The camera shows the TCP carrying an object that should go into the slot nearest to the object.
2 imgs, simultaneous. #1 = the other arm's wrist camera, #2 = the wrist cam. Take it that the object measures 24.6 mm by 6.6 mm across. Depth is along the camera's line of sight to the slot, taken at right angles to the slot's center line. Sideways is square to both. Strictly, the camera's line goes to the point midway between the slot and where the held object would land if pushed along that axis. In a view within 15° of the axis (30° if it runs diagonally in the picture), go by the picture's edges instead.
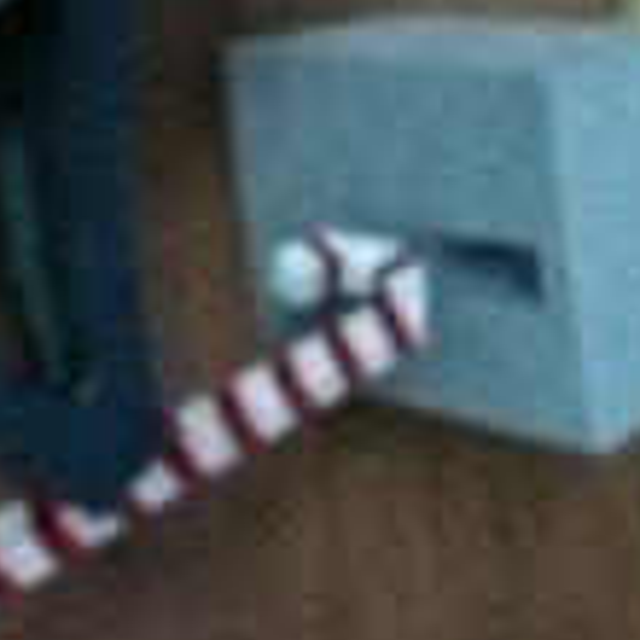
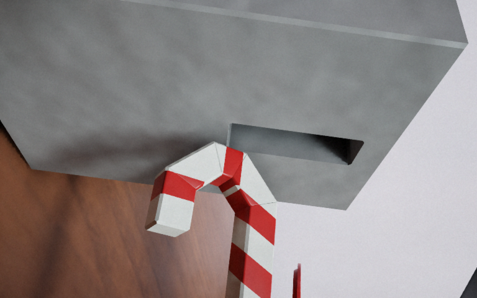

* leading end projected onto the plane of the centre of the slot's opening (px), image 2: (225, 140)
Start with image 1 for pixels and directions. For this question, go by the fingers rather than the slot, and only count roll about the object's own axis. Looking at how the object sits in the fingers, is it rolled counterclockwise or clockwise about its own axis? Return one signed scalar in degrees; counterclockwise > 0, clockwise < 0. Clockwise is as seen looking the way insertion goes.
-26
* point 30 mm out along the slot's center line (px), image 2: (287, 289)
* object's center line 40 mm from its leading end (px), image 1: (222, 366)
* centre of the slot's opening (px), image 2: (292, 145)
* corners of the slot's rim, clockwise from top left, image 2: (229, 122), (365, 141), (350, 165), (225, 148)
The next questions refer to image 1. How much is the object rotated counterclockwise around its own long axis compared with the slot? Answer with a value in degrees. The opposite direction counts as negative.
-25
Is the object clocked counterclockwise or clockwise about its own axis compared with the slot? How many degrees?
clockwise, 25°
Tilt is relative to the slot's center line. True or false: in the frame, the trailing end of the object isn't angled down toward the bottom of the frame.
False
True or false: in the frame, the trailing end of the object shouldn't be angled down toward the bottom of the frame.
True
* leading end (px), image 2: (223, 152)
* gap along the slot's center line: 3.1 mm
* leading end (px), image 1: (404, 269)
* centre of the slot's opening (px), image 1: (477, 268)
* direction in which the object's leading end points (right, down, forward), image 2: [0.11, -0.88, 0.46]
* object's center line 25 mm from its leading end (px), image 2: (206, 273)
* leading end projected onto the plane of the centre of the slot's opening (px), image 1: (417, 265)
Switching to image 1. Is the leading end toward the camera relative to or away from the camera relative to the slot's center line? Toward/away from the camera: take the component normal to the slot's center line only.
away
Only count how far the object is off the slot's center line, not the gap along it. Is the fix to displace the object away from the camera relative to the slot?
No
